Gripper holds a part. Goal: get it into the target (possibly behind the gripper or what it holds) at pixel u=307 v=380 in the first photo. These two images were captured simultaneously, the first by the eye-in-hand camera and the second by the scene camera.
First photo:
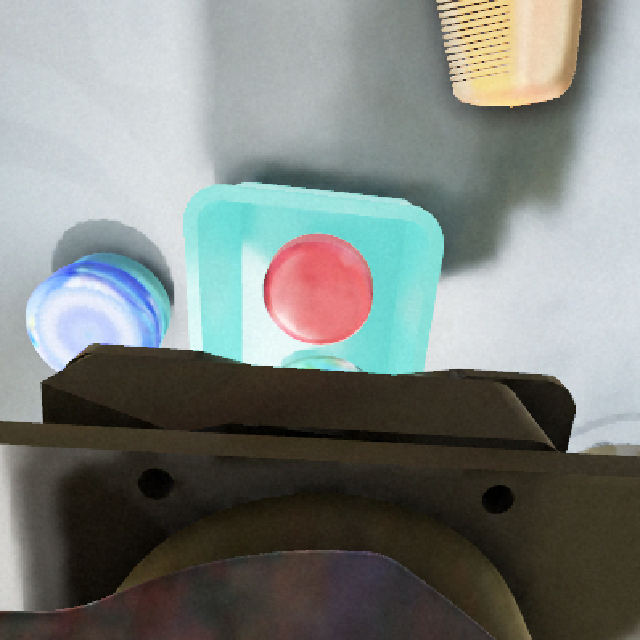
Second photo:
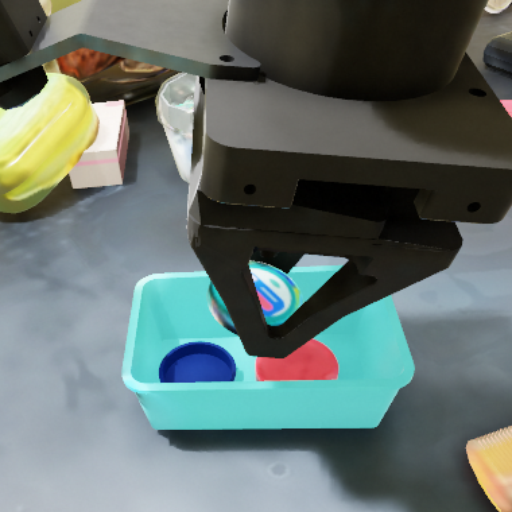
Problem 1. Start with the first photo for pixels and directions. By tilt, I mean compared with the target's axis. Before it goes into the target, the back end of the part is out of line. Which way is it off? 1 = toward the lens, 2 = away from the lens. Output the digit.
1
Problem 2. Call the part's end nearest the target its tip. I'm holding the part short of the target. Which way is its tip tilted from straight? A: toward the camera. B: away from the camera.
B
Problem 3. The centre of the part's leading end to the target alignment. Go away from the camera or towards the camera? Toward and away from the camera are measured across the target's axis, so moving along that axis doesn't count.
towards
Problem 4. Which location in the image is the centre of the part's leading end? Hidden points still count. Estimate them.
[320, 419]
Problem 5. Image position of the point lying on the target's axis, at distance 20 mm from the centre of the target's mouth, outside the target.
[299, 418]
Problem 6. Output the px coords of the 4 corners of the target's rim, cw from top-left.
[195, 196], [434, 223], [389, 517], [208, 502]
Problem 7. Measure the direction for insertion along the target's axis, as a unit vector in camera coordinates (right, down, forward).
[0.00, -0.51, 0.86]
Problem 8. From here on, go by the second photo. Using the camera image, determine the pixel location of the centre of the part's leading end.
[253, 303]
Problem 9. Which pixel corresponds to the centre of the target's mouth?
[259, 322]
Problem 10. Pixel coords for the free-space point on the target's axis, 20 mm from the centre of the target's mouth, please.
[259, 285]
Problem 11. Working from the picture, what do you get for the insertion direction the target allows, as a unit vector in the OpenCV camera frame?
[0.12, 0.71, 0.70]
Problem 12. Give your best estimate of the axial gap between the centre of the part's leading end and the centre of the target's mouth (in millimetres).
15.9 mm
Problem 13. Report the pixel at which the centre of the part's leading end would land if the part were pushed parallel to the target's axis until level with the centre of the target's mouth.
[253, 332]
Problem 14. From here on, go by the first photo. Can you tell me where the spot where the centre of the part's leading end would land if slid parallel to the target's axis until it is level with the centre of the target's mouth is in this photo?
[325, 390]
